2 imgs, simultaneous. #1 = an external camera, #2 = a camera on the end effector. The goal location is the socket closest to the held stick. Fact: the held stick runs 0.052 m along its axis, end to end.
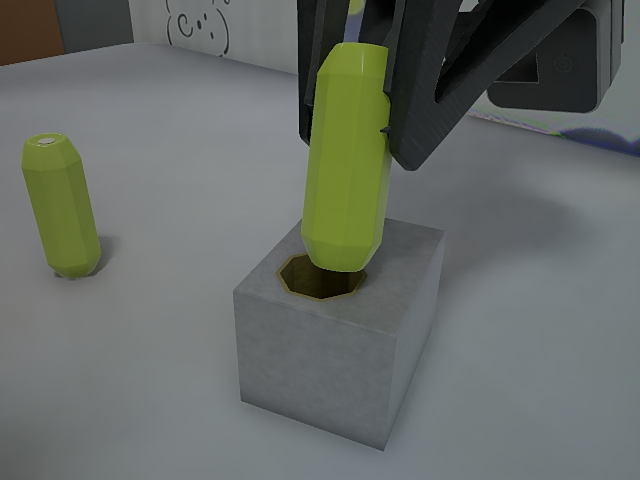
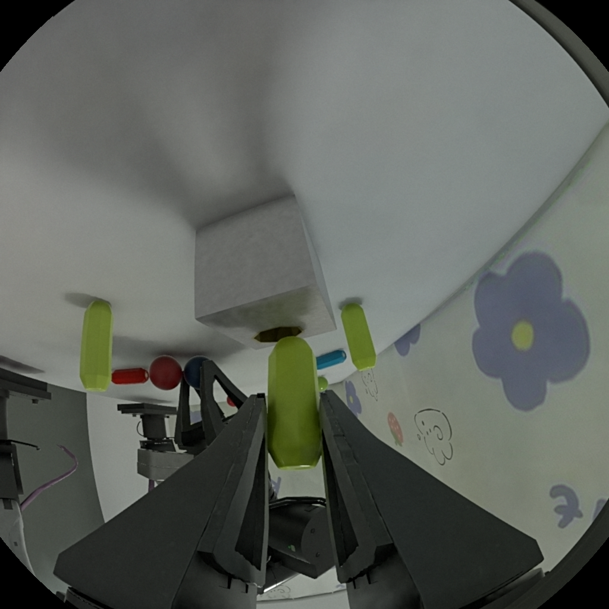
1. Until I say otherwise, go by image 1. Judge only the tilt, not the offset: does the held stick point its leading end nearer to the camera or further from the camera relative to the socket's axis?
Nearer
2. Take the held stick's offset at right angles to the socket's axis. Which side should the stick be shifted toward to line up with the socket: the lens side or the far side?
the far side
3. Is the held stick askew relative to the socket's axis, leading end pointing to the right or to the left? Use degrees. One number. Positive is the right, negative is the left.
-4.5
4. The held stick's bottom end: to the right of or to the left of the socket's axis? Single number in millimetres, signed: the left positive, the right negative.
-4
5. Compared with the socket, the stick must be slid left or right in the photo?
Left
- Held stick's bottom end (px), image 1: [337, 265]
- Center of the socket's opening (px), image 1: [321, 274]
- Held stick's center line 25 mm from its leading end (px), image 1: [349, 164]
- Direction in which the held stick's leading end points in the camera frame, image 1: [-0.11, 0.98, 0.19]
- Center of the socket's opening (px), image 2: [278, 335]
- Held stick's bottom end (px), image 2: [291, 344]
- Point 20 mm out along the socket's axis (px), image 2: [285, 380]
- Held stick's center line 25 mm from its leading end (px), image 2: [293, 398]
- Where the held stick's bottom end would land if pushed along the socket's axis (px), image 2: [289, 333]
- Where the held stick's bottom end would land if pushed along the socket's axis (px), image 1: [337, 281]
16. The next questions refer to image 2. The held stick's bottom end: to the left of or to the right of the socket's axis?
Right
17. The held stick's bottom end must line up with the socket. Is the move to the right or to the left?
Left
